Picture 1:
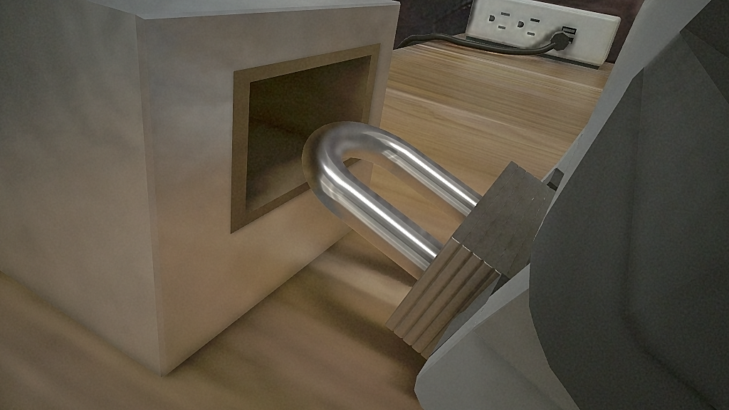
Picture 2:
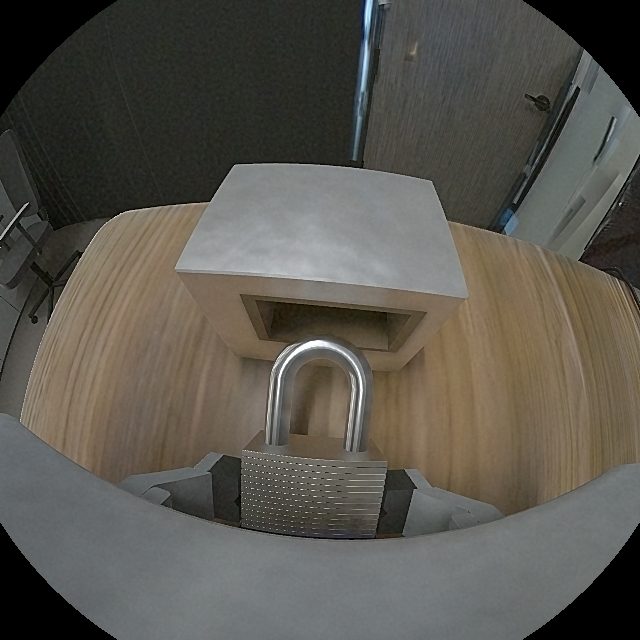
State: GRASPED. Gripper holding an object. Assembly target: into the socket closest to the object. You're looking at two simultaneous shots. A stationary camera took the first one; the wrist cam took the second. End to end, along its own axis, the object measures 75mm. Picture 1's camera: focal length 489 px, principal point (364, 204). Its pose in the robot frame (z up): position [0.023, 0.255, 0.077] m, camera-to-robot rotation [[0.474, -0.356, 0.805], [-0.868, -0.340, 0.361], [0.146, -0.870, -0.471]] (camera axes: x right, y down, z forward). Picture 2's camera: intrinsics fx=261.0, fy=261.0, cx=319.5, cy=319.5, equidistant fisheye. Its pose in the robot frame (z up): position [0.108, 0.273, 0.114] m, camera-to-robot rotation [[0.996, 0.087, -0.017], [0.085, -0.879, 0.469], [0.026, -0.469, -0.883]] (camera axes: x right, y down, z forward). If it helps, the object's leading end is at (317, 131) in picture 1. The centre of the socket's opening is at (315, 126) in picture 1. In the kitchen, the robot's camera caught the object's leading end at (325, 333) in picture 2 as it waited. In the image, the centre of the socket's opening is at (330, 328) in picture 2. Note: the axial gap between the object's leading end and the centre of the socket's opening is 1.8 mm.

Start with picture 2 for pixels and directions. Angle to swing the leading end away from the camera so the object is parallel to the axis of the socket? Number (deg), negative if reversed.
19
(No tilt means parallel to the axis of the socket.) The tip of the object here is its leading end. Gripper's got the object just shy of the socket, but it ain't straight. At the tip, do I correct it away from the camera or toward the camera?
Away
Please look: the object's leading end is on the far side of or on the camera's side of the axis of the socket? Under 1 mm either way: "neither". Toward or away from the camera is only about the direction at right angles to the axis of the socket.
neither
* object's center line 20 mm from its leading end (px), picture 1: (390, 186)
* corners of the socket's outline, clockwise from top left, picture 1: (249, 82), (371, 54), (356, 154), (245, 215)
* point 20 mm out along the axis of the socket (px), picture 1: (395, 154)
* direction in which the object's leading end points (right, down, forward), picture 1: [-0.78, -0.60, 0.19]
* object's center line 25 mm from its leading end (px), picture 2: (318, 412)
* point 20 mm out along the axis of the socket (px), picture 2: (325, 390)
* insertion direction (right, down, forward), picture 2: [0.09, -0.88, 0.47]
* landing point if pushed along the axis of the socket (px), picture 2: (325, 328)
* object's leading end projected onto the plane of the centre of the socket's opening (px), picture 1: (310, 129)
